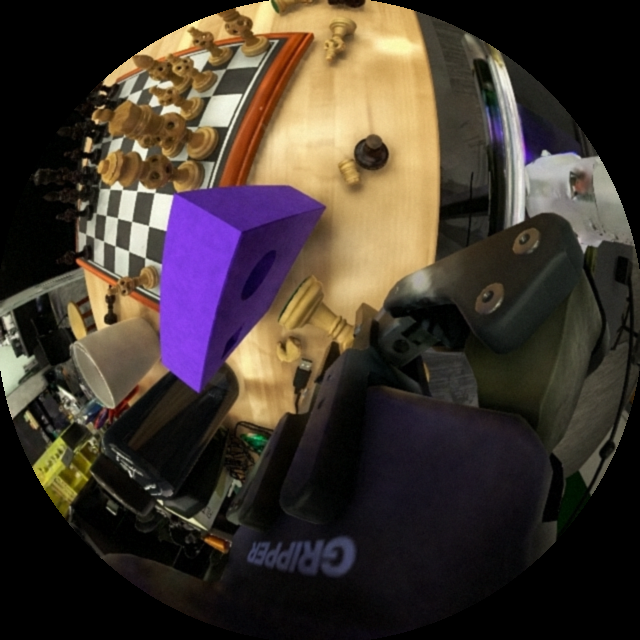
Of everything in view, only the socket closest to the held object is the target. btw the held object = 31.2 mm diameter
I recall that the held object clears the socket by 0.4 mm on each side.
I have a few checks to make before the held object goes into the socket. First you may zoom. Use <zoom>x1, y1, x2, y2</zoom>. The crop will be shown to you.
<zoom>180, 220, 350, 390</zoom>
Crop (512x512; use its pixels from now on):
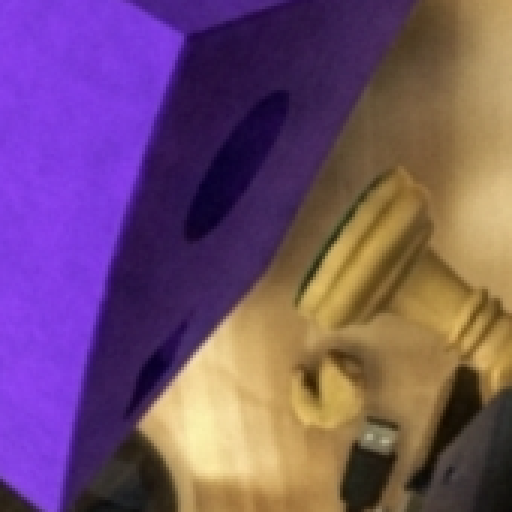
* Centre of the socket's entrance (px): (237, 167)
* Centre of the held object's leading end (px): (345, 237)
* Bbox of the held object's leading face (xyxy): [293, 163, 396, 310]
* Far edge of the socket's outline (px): (254, 177)
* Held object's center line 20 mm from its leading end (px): (439, 303)
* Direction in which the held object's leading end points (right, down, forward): [-0.82, -0.57, -0.01]
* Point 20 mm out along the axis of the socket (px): (330, 228)
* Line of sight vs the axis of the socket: 76 degrees
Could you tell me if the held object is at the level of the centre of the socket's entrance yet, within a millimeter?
No
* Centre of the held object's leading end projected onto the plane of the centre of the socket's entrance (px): (238, 167)
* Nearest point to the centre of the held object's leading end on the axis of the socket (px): (345, 238)
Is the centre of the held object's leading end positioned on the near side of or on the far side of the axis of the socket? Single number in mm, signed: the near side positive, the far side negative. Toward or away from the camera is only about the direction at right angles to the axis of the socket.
0
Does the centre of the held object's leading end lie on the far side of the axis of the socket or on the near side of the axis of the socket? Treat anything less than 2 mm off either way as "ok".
ok
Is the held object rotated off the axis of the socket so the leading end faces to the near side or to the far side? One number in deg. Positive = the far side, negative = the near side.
5
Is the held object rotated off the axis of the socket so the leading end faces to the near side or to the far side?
Far side
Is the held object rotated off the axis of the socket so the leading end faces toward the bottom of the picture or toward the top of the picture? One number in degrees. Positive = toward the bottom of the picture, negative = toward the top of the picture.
-2
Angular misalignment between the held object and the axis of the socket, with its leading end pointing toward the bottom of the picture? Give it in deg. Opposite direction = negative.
-2
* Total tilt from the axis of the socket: 5 degrees
